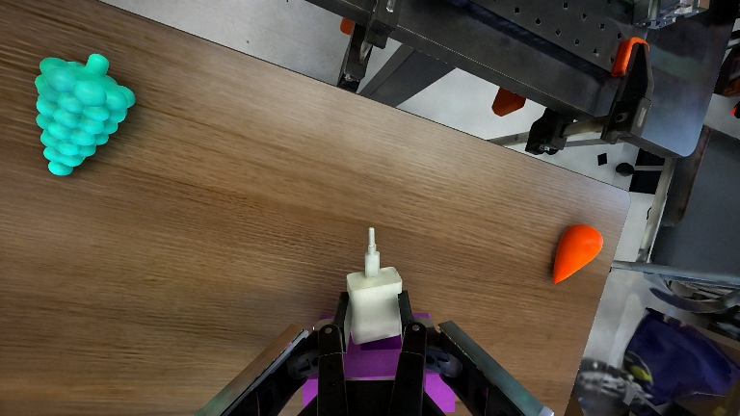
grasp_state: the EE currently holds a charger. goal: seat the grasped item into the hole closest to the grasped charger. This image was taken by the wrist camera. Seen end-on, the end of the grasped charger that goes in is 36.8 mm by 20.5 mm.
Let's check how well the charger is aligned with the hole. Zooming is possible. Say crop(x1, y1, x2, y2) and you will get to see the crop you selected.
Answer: crop(280, 140, 520, 380)
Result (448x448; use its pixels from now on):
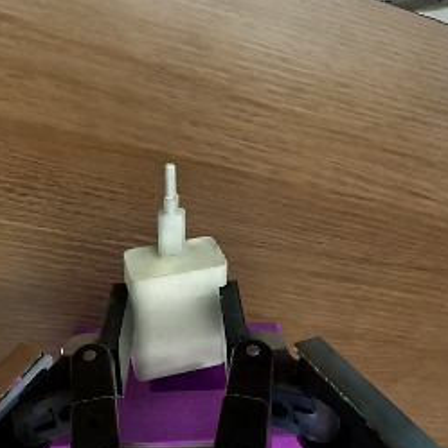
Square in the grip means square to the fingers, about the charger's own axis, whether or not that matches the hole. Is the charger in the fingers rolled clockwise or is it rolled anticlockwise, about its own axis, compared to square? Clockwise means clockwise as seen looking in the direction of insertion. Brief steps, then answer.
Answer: Across its leading end, its midline runs from x=160, y=374 to x=192, y=367
Square in the fingers, that would run from x=159, y=370 to x=193, y=370
So it's rolled about 15° anticlockwise
=> Anticlockwise
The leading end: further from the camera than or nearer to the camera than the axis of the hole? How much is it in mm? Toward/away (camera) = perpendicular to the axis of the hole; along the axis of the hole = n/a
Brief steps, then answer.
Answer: Leading end at x=176, y=370, hole at x=193, y=374
Gap along the axis ≈ 2.7 mm
Pushed straight in, it lands at x=176, y=376
Its miss has a component of 2.5 px nearer to the camera
Scale that way ≈ 1.48 px/mm
Offset = 2.5 / 1.48 = 1.7 mm
=> Nearer, 1.7 mm
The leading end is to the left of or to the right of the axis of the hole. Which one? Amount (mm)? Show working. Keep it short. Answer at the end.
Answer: Leading end at x=176, y=370, hole at x=193, y=374
Gap along the axis ≈ 2.7 mm
Pushed straight in, it lands at x=176, y=376
Its miss has a component of 16.5 px to the left
Scale that way ≈ 2.38 px/mm
Offset = 16.5 / 2.38 = 6.9 mm
=> Left, 6.9 mm
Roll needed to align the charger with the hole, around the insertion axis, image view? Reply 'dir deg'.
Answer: cw 12
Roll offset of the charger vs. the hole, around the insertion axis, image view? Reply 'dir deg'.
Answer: ccw 12
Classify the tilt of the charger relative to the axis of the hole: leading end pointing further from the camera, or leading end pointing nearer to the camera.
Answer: Further
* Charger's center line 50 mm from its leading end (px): x=174, y=271
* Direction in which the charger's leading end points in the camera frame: [0.02, 0.93, 0.36]
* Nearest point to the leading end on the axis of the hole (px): x=193, y=368
